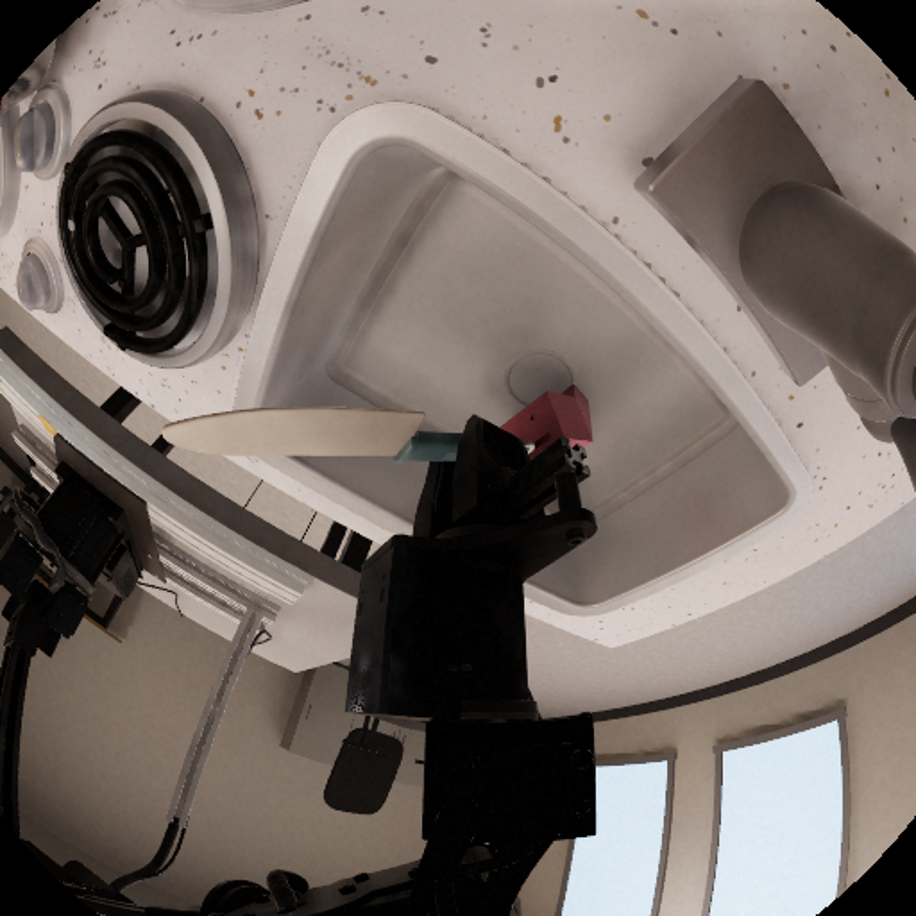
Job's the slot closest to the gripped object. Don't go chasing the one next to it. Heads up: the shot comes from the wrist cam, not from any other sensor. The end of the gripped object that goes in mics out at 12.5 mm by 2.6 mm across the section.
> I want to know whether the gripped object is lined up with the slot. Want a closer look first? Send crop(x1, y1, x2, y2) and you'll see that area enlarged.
crop(460, 380, 640, 560)
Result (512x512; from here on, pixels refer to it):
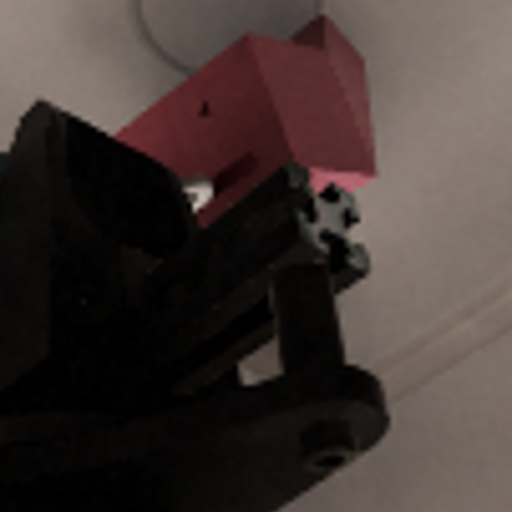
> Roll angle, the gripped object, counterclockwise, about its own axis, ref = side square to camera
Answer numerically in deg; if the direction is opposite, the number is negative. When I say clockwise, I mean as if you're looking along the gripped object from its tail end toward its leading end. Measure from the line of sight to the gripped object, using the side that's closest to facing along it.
32.9
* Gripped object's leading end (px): (201, 199)
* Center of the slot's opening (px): (228, 176)
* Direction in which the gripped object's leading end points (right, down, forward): [0.78, 0.01, 0.63]
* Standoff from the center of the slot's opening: 6.4 mm
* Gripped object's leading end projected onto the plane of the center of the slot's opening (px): (226, 201)
